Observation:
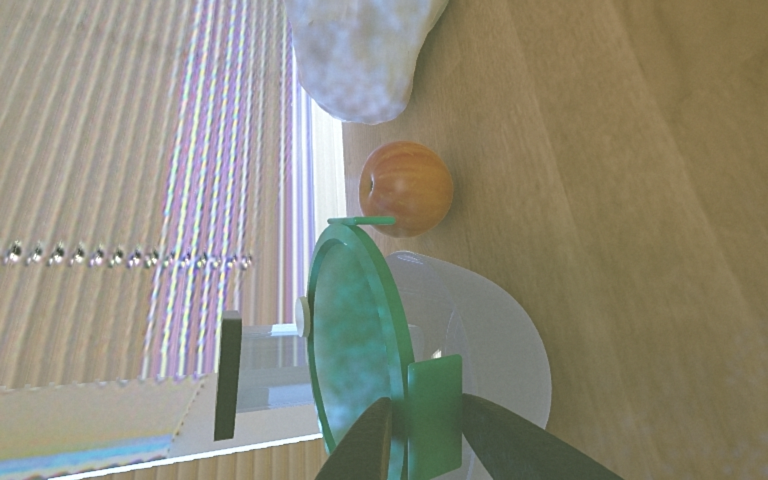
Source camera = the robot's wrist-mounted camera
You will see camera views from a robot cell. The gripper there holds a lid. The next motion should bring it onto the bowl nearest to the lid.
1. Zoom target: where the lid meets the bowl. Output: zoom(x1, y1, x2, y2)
zoom(200, 70, 610, 480)
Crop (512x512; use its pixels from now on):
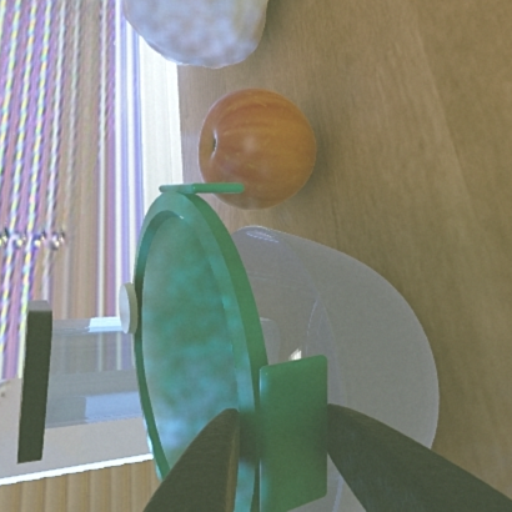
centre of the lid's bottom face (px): [223, 348]
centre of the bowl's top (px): [245, 379]
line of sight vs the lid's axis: 66 degrees
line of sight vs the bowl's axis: 64 degrees
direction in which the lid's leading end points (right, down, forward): [0.90, -0.03, 0.44]
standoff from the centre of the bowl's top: 9.2 mm
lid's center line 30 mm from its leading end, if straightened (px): [158, 352]

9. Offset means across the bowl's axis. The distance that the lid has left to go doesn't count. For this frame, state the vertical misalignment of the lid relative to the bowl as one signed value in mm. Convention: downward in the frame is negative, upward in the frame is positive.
+13.9 mm

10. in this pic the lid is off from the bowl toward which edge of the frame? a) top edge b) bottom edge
a

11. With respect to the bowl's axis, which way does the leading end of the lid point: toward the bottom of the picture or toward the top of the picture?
up
